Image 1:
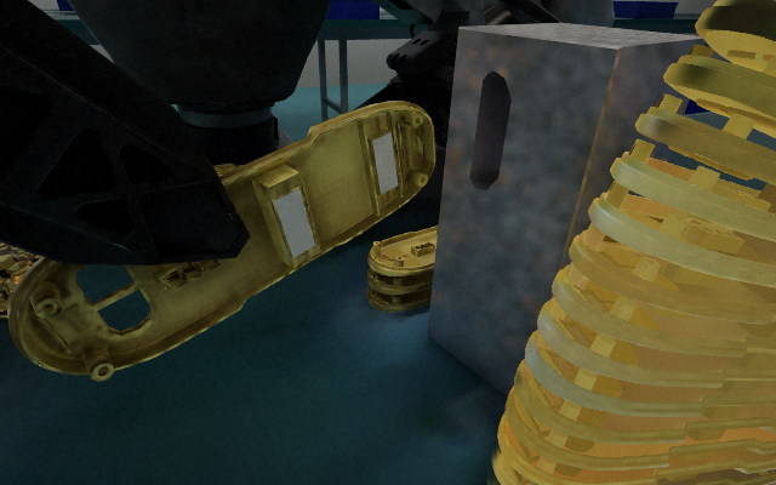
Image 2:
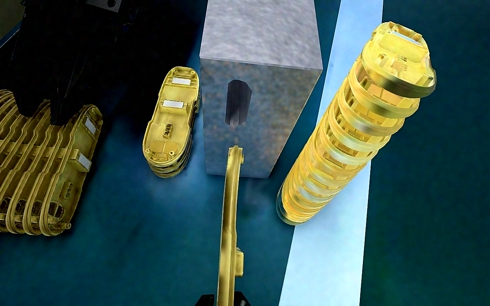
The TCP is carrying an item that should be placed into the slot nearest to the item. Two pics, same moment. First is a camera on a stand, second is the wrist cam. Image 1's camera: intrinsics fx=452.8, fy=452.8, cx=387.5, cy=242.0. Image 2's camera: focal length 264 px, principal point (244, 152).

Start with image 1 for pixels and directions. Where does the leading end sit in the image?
(430, 139)
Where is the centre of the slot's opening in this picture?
(489, 135)
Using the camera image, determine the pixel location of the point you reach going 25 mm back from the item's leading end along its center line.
(359, 177)
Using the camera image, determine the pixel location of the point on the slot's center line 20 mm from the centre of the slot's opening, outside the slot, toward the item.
(444, 147)
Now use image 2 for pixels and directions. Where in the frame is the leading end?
(235, 148)
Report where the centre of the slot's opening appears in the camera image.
(237, 105)
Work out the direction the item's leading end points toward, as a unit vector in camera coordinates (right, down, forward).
[0.04, -0.96, 0.26]
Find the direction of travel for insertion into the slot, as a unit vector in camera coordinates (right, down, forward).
[0.03, -0.89, 0.46]
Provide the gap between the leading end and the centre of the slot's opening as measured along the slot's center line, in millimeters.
25.6 mm
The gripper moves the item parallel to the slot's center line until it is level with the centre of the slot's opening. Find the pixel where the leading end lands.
(237, 101)
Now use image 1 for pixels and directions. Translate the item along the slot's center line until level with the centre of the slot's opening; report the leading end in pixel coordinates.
(491, 125)
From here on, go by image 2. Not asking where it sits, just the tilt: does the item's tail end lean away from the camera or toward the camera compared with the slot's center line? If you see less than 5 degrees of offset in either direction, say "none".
away
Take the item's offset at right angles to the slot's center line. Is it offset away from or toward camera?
Toward
